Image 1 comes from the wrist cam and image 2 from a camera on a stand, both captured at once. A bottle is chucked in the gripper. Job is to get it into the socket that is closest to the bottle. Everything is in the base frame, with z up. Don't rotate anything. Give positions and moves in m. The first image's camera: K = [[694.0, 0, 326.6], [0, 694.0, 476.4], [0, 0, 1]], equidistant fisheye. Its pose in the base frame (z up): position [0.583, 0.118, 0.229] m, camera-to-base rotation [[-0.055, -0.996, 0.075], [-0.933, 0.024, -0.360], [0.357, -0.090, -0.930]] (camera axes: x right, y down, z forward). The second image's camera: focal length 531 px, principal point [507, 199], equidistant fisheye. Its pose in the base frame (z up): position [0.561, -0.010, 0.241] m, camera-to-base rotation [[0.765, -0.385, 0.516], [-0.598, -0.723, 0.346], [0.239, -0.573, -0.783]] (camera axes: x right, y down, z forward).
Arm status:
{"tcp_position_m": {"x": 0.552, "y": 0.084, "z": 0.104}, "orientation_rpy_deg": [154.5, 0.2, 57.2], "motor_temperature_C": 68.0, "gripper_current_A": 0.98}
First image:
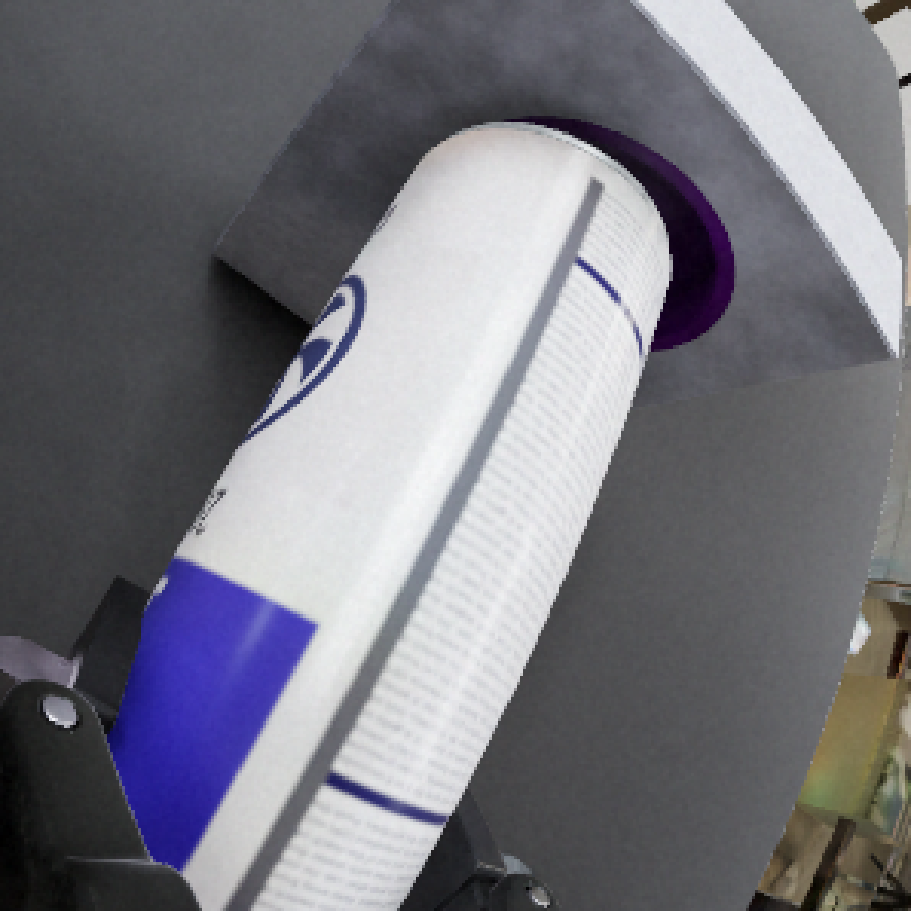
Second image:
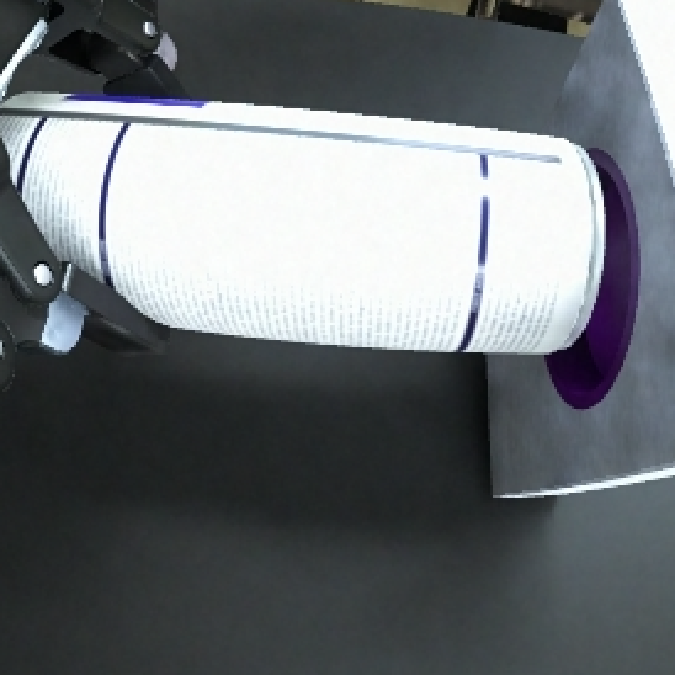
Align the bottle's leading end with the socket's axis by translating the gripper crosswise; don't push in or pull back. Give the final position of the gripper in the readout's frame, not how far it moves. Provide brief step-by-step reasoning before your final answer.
Now at {"x": 0.552, "y": 0.084, "z": 0.104}
Move by {"x": -0.006, "y": -0.008, "z": 0.000}
x: 0.552 - 0.006 = 0.546
y: 0.084 - 0.008 = 0.076
z: 0.104 + 0.000 = 0.104
So: {"x": 0.546, "y": 0.076, "z": 0.104}

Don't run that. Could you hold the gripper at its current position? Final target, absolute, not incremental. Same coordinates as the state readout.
{"x": 0.552, "y": 0.084, "z": 0.104}
